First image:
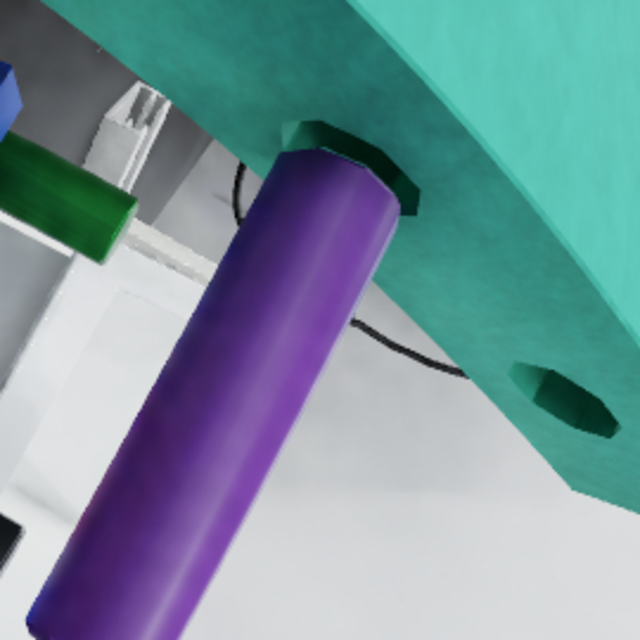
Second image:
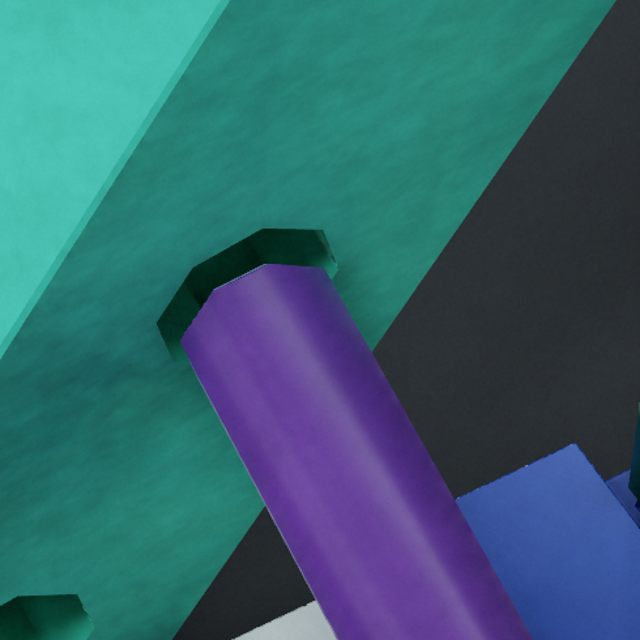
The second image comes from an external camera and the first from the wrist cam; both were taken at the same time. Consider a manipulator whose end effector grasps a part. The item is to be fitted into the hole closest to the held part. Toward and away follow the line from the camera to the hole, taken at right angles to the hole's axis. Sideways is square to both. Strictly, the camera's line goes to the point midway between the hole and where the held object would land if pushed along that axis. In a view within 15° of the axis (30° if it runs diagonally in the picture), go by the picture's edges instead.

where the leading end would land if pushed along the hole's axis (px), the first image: [351, 168]
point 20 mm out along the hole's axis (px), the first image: [284, 283]
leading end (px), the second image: [254, 312]
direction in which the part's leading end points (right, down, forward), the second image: [-0.36, -0.70, 0.61]
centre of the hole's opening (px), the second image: [248, 296]
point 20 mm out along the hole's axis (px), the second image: [329, 426]
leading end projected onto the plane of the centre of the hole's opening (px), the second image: [244, 296]
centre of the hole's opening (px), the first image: [349, 169]
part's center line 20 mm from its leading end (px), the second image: [326, 443]
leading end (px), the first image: [343, 182]
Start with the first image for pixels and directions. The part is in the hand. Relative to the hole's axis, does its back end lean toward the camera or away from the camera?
toward
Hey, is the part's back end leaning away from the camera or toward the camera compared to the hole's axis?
toward
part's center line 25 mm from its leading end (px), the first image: [266, 329]
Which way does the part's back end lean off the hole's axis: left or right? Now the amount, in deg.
right, 2°
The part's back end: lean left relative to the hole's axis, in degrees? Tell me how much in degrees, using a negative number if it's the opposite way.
-2
